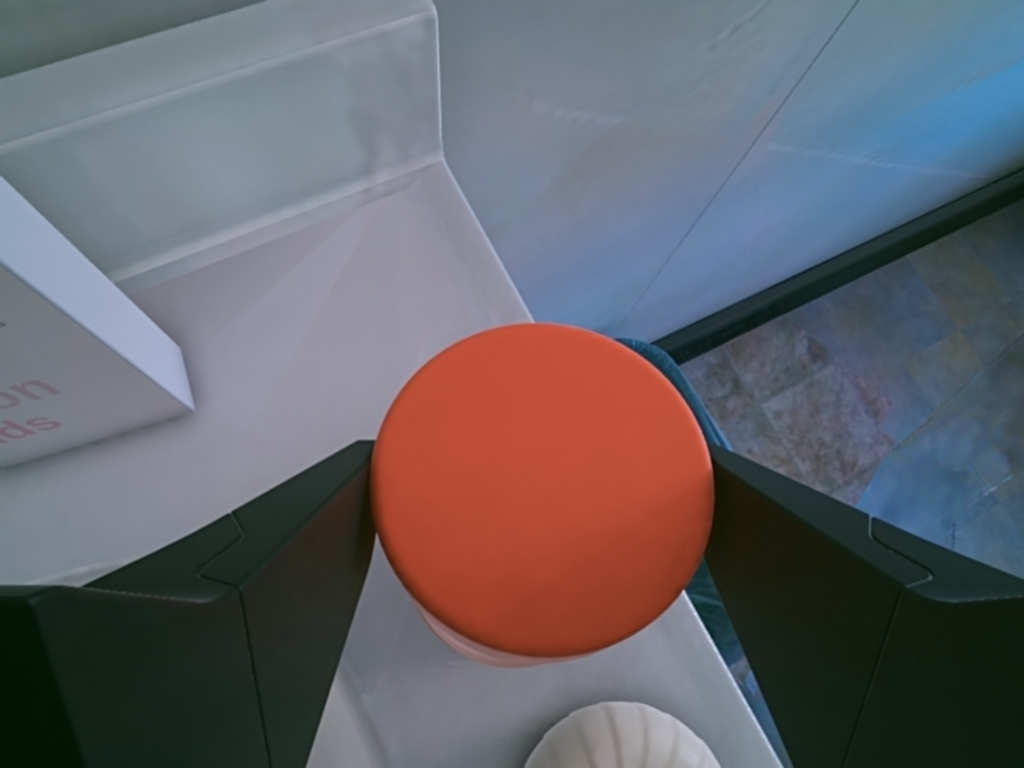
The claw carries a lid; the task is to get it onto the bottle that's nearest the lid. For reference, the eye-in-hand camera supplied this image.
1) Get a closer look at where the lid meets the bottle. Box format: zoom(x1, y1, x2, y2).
zoom(250, 220, 720, 690)
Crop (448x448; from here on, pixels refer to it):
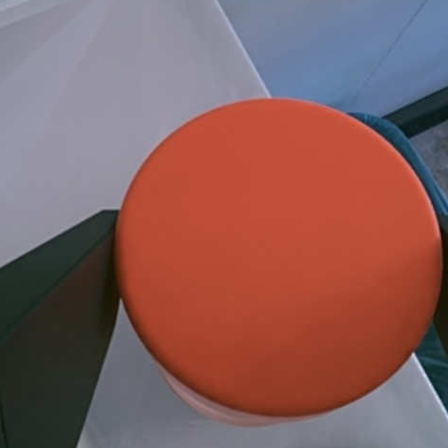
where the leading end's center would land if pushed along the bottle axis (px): (253, 277)
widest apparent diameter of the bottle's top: 209 px
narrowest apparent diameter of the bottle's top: 198 px
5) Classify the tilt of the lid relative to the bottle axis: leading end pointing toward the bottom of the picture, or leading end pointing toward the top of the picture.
down
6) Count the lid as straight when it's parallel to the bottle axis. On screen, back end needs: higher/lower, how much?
Lower, 10°
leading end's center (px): (272, 264)
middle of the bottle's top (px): (252, 317)
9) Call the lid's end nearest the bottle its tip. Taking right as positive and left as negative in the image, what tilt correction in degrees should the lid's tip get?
-4°
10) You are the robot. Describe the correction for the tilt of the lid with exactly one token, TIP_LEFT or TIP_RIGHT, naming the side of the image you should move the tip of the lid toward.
TIP_LEFT
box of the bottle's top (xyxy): [150, 218, 350, 427]
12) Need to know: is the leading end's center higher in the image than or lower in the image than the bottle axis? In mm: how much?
higher, 10 mm
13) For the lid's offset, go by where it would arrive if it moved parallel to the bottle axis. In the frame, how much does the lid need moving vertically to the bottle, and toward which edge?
10 mm, toward the bottom edge
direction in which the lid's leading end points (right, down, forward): [-0.04, 0.44, 0.90]
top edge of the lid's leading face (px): (269, 137)
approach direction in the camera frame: [-0.11, 0.28, 0.95]
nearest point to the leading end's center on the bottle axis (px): (271, 315)
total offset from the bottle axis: 10 mm
